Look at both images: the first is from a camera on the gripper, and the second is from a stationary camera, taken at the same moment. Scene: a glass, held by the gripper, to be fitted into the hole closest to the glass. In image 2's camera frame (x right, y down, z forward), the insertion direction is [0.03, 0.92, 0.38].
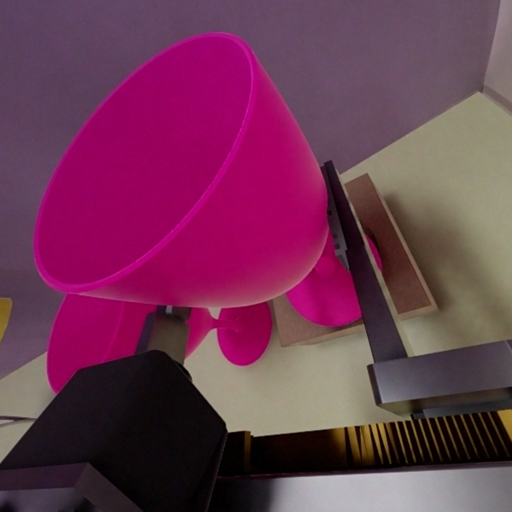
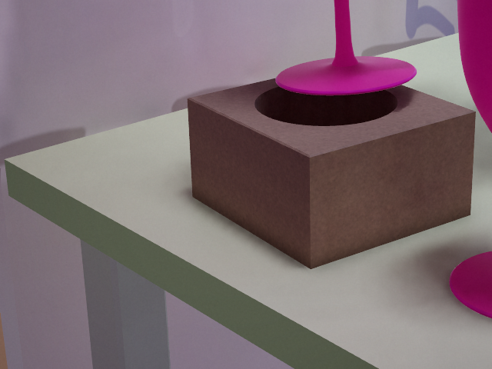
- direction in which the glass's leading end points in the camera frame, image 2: [0.08, 0.94, 0.33]
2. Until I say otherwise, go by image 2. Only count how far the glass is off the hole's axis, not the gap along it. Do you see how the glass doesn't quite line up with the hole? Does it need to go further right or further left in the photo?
It needs to go further left.
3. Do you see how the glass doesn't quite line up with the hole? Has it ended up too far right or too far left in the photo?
It's ended up too far right.
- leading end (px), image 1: (328, 269)
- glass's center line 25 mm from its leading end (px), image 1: (316, 261)
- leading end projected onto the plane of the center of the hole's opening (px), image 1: (333, 271)
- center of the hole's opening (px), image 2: (325, 101)
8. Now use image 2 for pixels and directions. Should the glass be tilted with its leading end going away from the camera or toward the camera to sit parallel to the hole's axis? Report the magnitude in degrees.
3° away
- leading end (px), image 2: (345, 76)
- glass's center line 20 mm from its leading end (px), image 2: (343, 40)
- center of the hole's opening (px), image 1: (329, 255)
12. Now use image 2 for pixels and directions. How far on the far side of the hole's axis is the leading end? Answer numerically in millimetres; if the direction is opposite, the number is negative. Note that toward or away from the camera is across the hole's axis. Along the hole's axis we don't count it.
7
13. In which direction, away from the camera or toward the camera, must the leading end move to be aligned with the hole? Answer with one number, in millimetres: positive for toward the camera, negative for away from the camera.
7
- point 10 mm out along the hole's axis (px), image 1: (324, 252)
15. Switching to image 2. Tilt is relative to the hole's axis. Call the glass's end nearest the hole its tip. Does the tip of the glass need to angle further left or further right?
Further left
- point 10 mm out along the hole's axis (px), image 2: (325, 84)
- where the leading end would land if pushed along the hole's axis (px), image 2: (345, 97)
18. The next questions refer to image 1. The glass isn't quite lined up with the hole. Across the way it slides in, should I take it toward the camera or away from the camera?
away
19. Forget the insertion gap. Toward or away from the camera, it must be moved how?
Away from the camera
